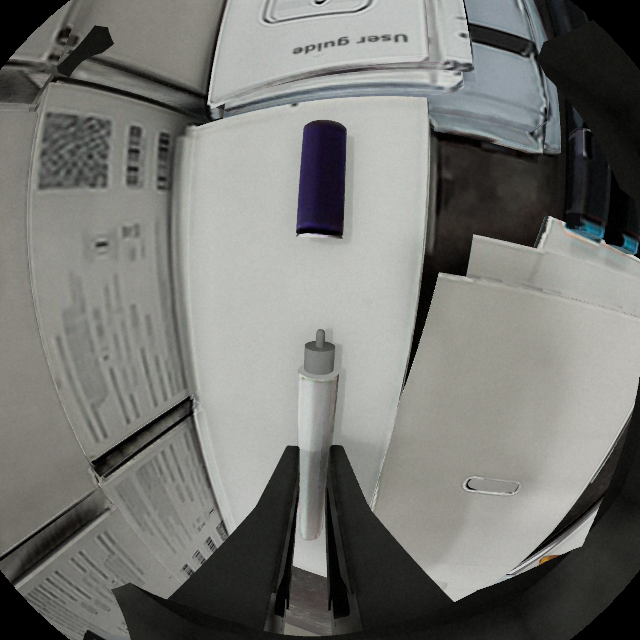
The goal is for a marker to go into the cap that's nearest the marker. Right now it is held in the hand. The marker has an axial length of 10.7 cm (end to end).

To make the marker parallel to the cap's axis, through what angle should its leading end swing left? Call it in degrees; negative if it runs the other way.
0
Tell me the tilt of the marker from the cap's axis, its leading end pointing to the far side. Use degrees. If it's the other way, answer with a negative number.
2
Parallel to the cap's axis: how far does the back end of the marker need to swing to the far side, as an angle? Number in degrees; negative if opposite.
2
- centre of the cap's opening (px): (319, 237)
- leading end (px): (320, 329)
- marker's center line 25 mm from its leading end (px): (316, 401)
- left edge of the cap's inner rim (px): (299, 236)
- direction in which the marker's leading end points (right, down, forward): [0.05, -0.96, -0.26]
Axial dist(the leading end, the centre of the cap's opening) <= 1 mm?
no
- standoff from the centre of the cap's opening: 26 mm
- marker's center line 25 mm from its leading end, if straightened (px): (316, 400)
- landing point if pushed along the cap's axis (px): (325, 237)
